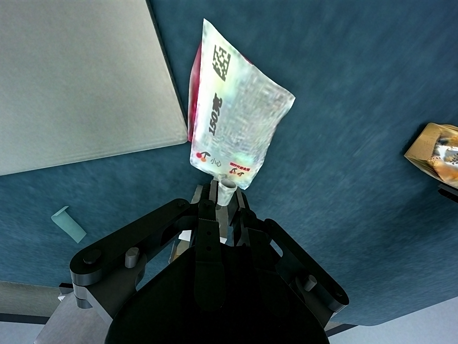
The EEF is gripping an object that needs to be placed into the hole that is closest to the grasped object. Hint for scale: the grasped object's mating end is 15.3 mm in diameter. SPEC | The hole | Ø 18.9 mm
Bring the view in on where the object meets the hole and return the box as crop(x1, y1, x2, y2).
crop(160, 150, 260, 250)
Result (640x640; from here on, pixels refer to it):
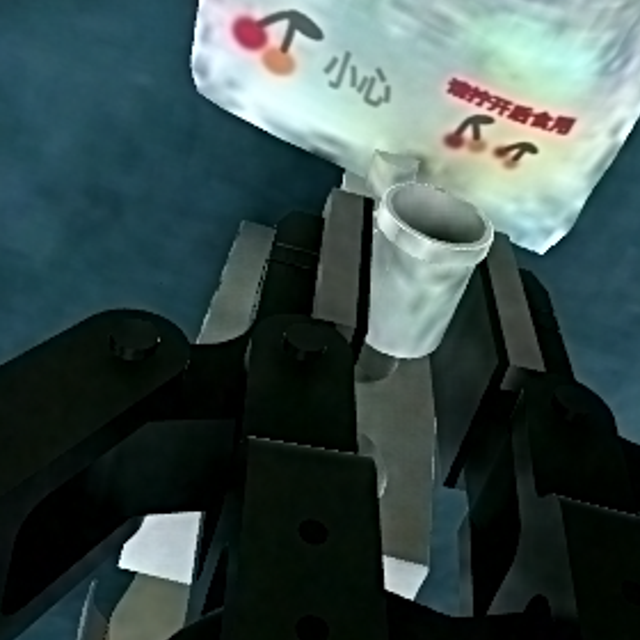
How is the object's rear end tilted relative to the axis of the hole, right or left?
left
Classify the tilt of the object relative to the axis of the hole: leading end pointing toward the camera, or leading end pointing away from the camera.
toward
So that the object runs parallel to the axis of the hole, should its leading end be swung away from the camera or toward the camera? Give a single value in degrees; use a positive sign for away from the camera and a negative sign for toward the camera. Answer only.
5
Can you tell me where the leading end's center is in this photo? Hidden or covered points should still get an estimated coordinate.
(393, 330)
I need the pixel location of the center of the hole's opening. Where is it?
(334, 465)
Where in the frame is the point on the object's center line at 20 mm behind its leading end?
(435, 224)
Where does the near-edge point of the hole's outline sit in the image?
(315, 508)
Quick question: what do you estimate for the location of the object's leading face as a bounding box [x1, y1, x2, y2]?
[348, 301, 437, 363]
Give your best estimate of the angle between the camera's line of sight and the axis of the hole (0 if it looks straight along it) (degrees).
41°
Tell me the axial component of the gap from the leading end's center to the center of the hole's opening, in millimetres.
32.3 mm
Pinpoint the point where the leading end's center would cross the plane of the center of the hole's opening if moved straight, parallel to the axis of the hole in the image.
(335, 465)
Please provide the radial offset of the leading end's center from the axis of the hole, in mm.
0.1 mm
